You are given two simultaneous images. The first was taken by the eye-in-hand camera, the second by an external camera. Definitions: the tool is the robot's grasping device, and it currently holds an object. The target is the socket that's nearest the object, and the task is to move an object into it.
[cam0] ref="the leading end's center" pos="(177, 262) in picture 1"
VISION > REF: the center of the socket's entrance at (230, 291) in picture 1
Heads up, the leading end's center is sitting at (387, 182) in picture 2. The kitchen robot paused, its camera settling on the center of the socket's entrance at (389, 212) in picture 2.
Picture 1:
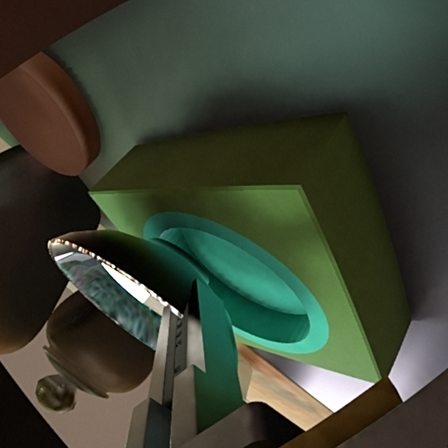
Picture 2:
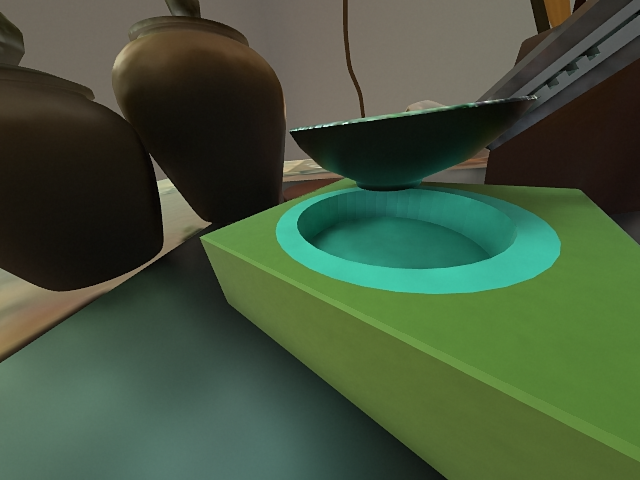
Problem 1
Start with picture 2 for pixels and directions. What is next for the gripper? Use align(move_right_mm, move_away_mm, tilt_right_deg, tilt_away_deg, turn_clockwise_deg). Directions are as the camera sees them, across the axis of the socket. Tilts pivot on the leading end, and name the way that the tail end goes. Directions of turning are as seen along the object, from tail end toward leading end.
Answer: align(1.8, -24.4, 1, 2, 0)
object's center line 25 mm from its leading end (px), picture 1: (140, 313)
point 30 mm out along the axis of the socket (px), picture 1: (188, 350)
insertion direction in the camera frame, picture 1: [0.56, -0.72, 0.42]
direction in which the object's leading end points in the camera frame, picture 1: [0.54, -0.74, 0.40]
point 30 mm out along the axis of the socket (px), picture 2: (396, 123)
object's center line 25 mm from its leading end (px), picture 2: (390, 122)
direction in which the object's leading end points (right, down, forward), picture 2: [0.12, 0.86, 0.50]
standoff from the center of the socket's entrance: 5.9 mm
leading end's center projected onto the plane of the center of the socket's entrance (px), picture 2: (386, 194)
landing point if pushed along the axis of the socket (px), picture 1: (186, 251)
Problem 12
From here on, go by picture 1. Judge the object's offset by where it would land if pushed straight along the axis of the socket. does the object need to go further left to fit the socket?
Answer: no
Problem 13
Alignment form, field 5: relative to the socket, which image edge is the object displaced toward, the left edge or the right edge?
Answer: Left edge
